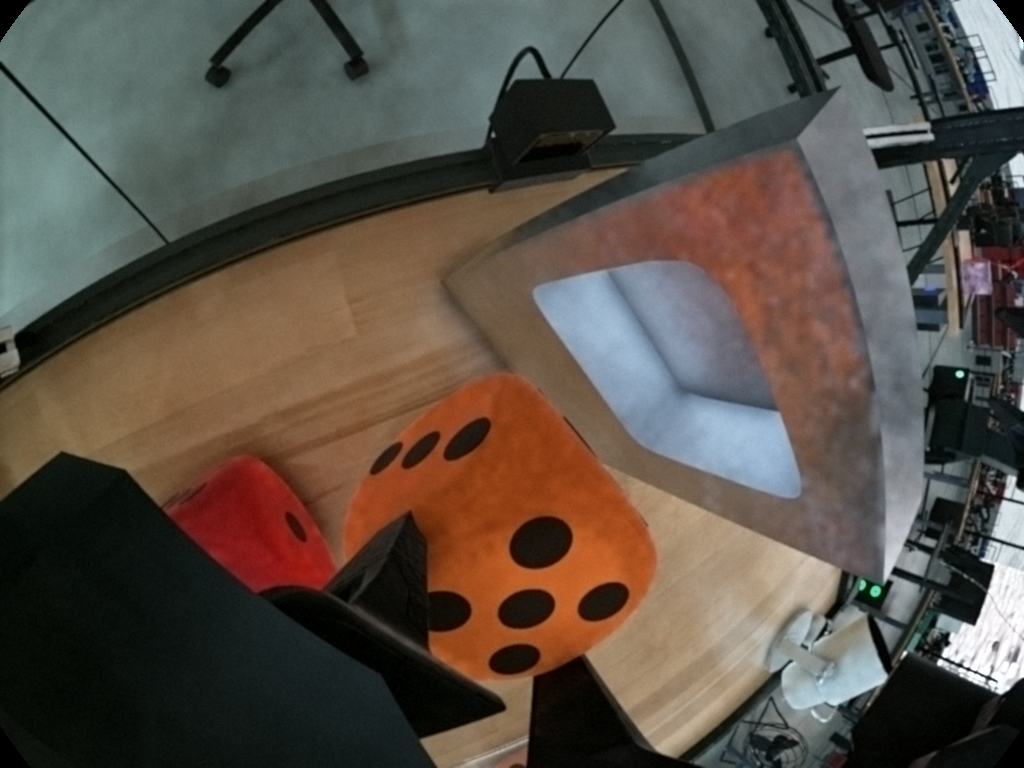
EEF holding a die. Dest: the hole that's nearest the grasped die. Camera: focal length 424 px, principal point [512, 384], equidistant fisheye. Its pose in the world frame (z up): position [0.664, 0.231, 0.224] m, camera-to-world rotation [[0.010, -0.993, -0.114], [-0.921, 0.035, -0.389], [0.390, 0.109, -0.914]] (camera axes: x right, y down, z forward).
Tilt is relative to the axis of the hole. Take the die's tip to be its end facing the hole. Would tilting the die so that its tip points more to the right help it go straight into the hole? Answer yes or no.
no
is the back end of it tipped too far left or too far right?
left
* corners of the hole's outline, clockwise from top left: [522, 287], [708, 250], [808, 507], [637, 446]
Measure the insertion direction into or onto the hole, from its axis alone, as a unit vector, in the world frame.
[0.66, -0.75, 0.00]
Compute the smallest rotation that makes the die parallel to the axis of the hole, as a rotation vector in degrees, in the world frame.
[11, 9, 1]
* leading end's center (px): [592, 456]
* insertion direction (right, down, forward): [0.70, -0.68, 0.22]
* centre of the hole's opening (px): [661, 387]
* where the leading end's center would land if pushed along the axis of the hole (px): [636, 407]
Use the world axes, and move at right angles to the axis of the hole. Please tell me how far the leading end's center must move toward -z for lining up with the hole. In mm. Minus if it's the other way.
-22.3
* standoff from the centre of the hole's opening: 24.1 mm
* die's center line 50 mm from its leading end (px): [480, 541]
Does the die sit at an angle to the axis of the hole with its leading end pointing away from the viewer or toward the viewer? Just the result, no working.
toward
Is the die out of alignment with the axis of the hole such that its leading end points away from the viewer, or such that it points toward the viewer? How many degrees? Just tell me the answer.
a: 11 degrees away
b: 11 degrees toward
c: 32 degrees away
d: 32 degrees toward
b
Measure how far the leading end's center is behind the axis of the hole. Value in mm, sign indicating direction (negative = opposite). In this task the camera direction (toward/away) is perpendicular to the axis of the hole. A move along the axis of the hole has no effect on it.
26.0
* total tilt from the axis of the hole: 14 degrees
